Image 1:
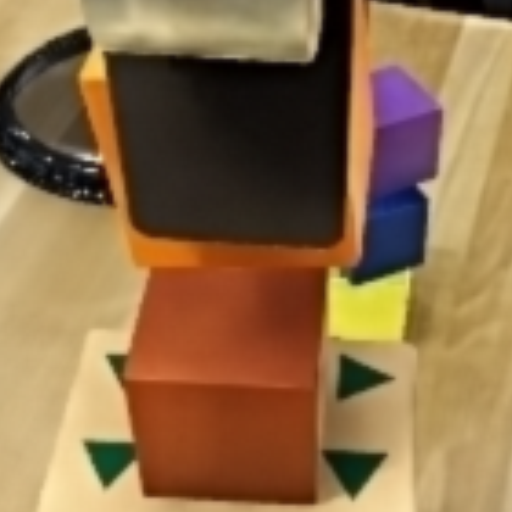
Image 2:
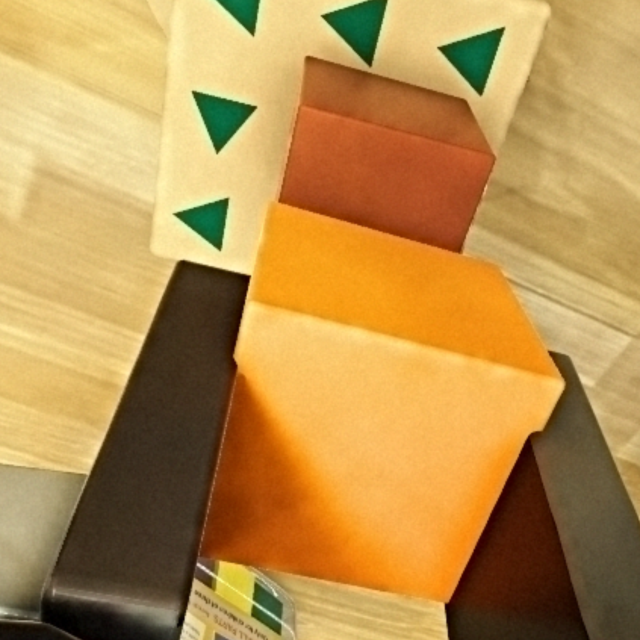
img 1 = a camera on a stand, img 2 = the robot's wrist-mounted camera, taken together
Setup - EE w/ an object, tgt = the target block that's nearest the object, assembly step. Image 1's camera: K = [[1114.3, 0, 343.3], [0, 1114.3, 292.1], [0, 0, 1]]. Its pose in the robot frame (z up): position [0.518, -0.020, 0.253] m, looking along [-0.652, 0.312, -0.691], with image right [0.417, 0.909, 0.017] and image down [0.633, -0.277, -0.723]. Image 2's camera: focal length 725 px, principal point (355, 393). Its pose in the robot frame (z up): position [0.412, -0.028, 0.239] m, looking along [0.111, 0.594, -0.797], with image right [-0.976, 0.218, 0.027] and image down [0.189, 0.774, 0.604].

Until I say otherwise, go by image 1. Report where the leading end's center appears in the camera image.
(261, 196)
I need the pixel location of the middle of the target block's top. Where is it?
(231, 310)
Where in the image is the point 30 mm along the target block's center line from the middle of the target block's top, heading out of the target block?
(217, 123)
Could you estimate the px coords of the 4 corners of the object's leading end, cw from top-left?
(177, 133), (375, 130), (359, 269), (134, 270)
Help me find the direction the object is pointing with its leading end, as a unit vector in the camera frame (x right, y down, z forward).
[0.09, 0.71, 0.69]
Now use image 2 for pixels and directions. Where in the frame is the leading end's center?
(353, 337)
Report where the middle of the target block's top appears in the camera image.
(373, 222)
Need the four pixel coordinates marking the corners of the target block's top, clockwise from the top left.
(298, 102), (499, 156), (435, 320), (260, 281)
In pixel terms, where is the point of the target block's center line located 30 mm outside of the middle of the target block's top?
(388, 347)
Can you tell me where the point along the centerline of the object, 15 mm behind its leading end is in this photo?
(359, 408)
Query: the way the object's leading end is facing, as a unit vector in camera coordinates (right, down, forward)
[-0.04, -0.52, 0.85]
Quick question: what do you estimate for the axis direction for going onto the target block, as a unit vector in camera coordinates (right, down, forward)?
[-0.03, -0.60, 0.80]
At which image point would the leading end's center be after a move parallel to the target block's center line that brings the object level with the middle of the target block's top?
(349, 251)
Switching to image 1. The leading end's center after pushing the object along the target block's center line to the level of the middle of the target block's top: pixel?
(266, 323)
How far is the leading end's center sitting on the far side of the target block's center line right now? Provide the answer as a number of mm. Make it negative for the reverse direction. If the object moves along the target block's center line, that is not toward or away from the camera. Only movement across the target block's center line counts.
-2.8
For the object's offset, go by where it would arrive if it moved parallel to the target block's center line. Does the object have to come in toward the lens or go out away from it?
out
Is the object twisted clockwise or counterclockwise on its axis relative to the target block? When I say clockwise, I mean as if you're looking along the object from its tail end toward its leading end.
clockwise
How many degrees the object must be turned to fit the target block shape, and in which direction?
2° counterclockwise
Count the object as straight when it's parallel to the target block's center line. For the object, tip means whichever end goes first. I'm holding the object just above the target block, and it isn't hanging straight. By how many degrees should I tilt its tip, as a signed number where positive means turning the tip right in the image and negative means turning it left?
-6°
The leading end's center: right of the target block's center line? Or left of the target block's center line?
right
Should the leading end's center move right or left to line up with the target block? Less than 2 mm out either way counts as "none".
left
